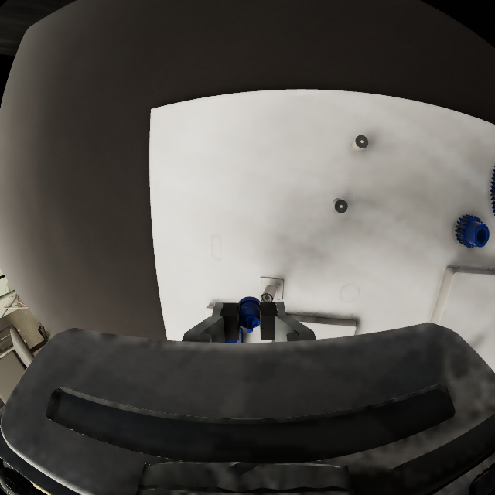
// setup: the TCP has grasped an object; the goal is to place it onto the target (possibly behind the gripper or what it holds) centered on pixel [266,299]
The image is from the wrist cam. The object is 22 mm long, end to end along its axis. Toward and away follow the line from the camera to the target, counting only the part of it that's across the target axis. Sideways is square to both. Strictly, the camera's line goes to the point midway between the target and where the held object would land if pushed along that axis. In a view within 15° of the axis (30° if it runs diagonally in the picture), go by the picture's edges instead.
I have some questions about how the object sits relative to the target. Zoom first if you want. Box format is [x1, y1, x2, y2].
[200, 280, 300, 380]
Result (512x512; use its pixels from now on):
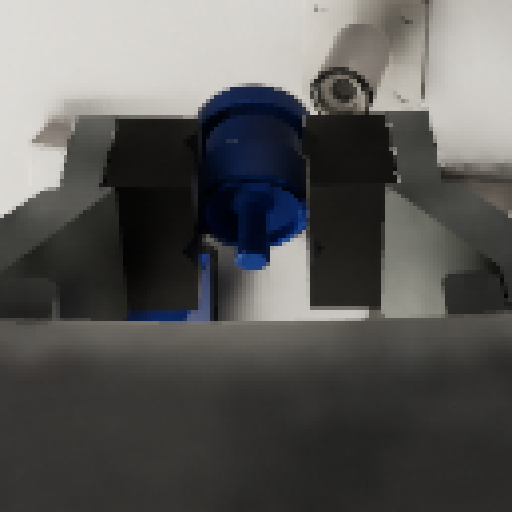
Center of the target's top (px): (340, 98)
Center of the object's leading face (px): (253, 125)
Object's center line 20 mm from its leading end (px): (253, 248)
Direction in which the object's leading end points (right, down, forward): [0.01, -0.51, 0.86]
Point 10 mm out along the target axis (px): (324, 134)
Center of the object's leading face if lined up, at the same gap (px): (323, 137)
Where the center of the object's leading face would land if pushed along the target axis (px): (275, 87)
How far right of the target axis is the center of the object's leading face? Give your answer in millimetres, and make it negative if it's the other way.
-8.3
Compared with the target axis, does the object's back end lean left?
No
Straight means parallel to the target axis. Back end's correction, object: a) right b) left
b
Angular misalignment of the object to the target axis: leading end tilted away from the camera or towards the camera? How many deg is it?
Towards, 9°
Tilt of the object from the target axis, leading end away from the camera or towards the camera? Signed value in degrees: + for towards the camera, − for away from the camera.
9
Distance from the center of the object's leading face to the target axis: 8.8 mm
